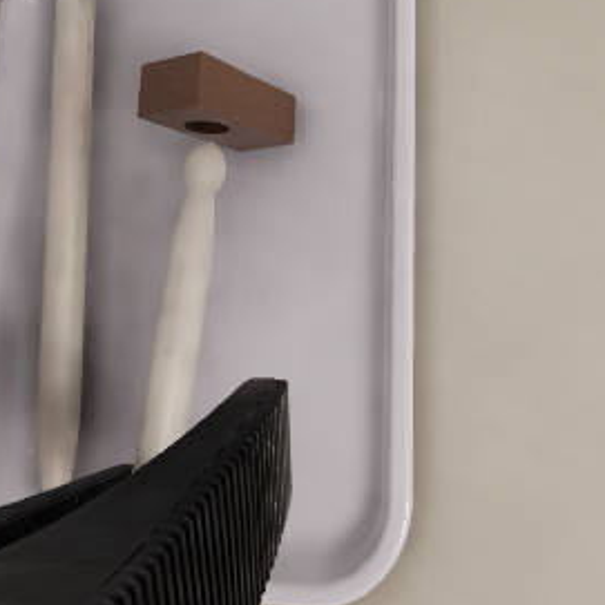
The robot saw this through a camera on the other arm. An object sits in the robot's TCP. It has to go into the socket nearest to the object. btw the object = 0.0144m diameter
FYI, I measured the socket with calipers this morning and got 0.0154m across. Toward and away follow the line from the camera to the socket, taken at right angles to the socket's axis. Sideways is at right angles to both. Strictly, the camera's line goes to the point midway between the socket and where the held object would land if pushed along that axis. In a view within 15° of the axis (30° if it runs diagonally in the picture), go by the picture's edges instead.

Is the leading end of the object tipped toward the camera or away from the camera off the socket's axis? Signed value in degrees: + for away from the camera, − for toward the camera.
-2
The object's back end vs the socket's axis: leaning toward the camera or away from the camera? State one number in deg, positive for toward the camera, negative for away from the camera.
-2
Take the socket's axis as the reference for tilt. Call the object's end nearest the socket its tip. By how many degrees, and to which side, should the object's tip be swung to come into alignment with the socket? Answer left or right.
4 degrees, left
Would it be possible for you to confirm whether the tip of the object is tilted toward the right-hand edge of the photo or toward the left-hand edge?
It is tilted toward the right-hand edge.
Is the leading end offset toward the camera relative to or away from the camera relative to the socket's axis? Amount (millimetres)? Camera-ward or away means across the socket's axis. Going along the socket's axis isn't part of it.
Can't tell exactly from this view: somewhere between 12 mm toward and 1 mm away. I'd look again from closer, or from another side.
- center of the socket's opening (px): (206, 127)
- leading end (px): (207, 142)
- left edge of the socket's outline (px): (183, 125)
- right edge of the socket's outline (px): (229, 129)
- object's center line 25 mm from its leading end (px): (197, 213)
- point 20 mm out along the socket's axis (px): (202, 182)
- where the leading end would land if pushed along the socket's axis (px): (209, 124)
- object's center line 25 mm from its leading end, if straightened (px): (202, 213)
